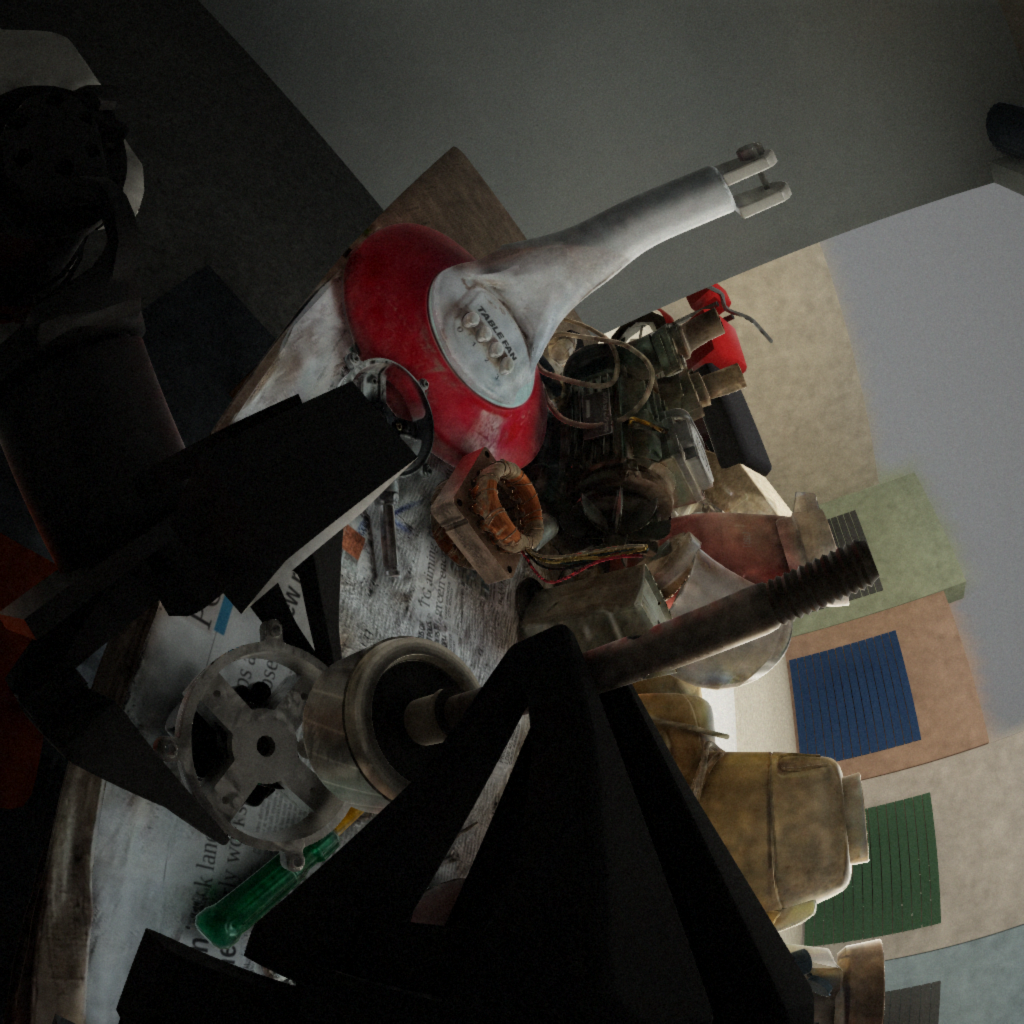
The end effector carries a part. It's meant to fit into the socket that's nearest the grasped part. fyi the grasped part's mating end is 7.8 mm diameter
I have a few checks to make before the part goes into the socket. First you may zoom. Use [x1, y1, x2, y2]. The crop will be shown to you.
[210, 660, 370, 820]
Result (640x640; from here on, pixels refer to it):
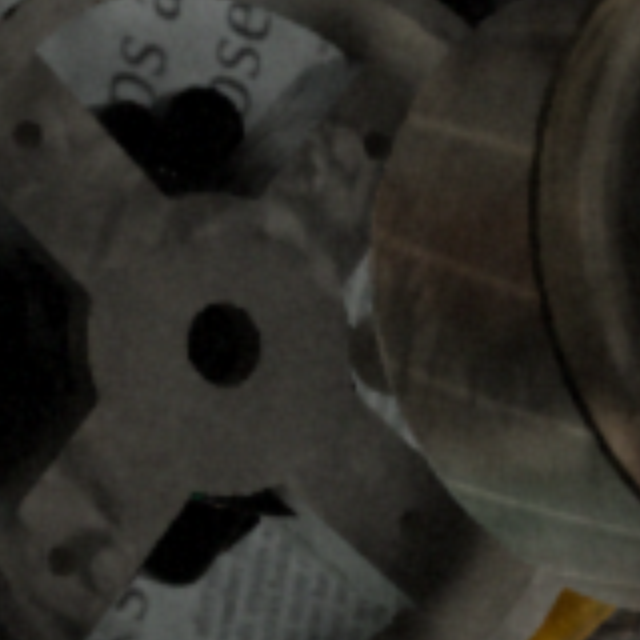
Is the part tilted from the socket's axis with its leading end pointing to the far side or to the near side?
far side
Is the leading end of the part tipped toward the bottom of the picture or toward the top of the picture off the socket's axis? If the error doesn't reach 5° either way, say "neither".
down
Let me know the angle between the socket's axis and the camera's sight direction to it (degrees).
29
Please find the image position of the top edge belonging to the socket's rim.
[224, 302]
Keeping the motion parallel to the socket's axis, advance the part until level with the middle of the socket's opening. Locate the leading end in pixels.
[221, 341]
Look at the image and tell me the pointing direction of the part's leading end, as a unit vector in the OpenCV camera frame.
[-0.73, 0.43, 0.53]
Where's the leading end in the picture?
[389, 352]
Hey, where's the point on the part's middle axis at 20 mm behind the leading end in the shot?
[500, 329]
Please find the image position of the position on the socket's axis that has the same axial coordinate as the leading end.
[392, 355]
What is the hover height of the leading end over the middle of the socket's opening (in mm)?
30.5
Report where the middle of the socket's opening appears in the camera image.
[224, 344]
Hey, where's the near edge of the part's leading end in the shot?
[348, 350]
